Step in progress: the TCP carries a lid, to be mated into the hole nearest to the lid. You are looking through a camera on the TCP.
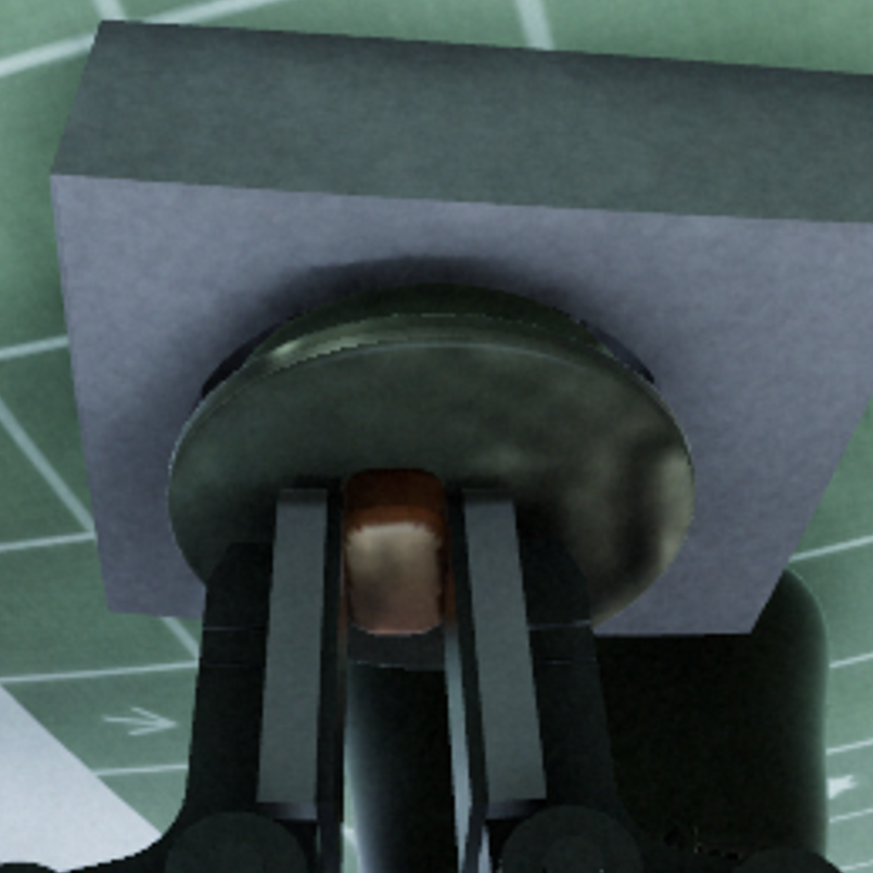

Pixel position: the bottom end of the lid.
x=429, y=436
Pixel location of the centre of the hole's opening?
x=429, y=462
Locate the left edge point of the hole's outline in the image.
x=187, y=465
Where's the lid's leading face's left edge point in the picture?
x=224, y=439
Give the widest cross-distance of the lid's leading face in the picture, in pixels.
412
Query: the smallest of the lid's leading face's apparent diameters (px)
279
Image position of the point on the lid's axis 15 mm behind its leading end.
x=432, y=534
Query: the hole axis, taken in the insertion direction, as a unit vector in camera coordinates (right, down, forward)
[0.00, -0.59, 0.81]
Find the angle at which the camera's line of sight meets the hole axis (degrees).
52
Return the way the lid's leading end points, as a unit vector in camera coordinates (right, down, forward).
[0.00, -0.54, 0.84]
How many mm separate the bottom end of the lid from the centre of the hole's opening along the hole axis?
2 mm
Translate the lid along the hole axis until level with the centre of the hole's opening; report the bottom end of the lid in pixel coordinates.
x=429, y=425
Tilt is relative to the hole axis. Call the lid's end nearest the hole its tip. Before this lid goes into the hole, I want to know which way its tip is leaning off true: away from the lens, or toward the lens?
Away from the lens
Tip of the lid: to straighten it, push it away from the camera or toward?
Toward
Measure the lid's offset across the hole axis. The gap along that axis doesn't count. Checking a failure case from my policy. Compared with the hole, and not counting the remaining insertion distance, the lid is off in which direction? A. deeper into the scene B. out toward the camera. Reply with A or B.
B
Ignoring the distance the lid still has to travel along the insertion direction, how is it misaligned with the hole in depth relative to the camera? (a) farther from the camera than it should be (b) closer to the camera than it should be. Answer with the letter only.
b
